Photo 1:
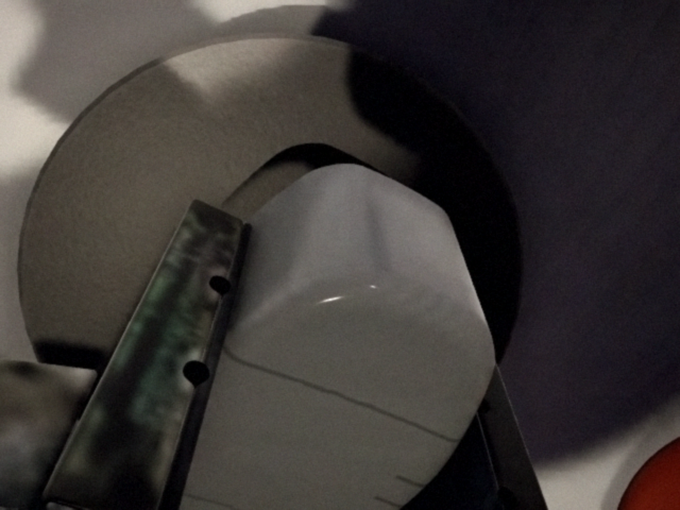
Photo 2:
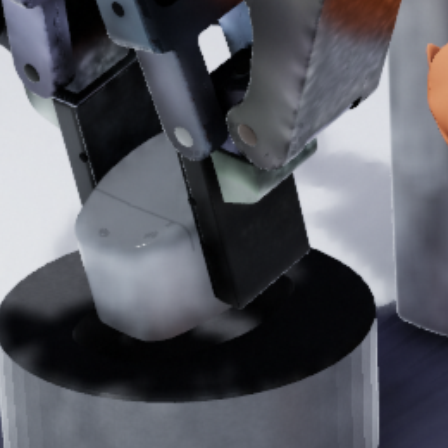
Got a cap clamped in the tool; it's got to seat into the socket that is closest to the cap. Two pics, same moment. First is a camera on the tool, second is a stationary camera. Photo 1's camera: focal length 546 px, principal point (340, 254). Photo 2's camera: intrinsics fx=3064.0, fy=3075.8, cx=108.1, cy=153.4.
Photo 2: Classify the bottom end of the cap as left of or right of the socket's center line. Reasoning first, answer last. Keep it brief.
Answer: Leading end at (199, 265), socket at (184, 309)
Gap along the axis ≈ 9.3 mm
Pushed straight in, it lands at (201, 307)
Its miss has a component of 17.3 px right
Scale that way ≈ 5.0 px/mm
Offset = 17.3 / 5.0 = 3.5 mm
Answer: right
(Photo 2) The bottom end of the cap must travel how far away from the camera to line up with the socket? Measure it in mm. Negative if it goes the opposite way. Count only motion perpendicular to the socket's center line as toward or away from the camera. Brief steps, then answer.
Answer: Photo 2: leading end at (199, 265), socket at (184, 309)
Photo 1: leading end at (307, 317), socket at (284, 302)
Let g be the gap along the axis, d the offset away from photo 2's camera, and s the offset to the right in photo 2
s ≈ 3.5 mm
In photo 2 it looks 8.6 mm out along the axis: 0.9 g + 0.44 d = 8.6
In photo 1 it looks 2.2 mm out along the axis: 0.4 g - 0.88 d - 0.26 s = 2.2
Solving: g = 9.2 mm, d = 0.7 mm
Answer: -0.7
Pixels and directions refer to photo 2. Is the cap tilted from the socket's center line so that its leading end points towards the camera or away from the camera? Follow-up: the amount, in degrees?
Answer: away, 13°
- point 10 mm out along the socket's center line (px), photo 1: (285, 331)
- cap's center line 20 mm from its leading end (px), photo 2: (179, 186)
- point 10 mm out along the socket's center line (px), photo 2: (182, 264)
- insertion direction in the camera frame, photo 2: [0.06, 0.92, 0.40]
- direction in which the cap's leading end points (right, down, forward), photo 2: [0.21, 0.78, 0.58]
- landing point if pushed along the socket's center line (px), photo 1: (304, 291)
